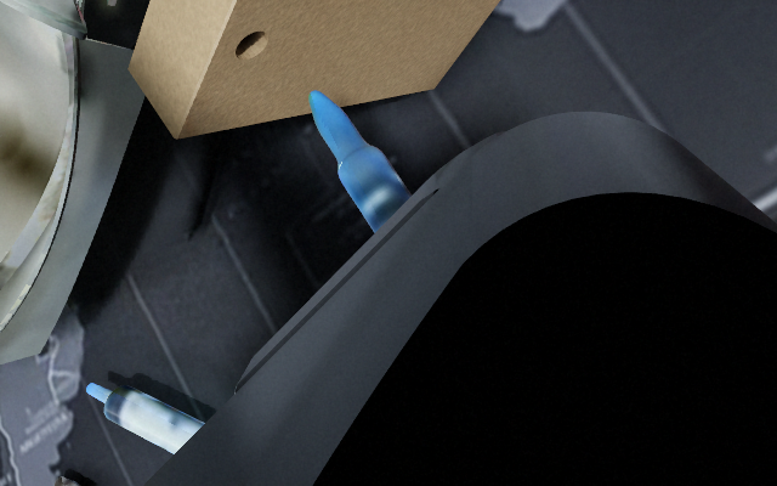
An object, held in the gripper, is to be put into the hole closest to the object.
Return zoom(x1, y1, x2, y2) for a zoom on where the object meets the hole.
zoom(180, 0, 450, 270)
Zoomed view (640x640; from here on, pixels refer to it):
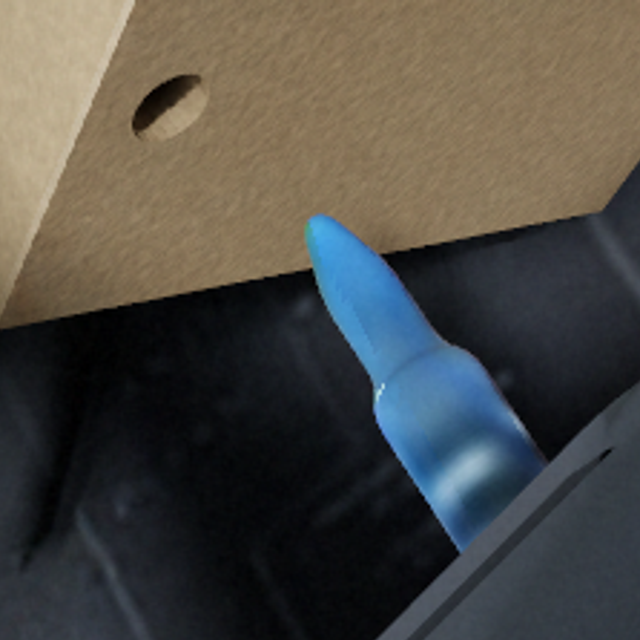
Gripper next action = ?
Move the object 3.4 mm left and 2.9 mm closer to the camera. Then guide it straight in.
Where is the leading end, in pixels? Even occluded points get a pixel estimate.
[312, 220]
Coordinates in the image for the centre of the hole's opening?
[171, 108]
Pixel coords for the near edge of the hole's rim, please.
[155, 87]
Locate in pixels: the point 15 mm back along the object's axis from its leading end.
[430, 381]
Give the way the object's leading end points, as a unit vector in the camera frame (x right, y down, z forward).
[-0.57, -0.79, 0.23]
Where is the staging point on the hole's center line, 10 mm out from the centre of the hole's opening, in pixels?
[246, 211]
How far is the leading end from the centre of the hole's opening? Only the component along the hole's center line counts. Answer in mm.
12.1 mm
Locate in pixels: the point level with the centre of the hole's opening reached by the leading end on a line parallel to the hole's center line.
[222, 97]
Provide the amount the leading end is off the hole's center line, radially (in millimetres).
4.4
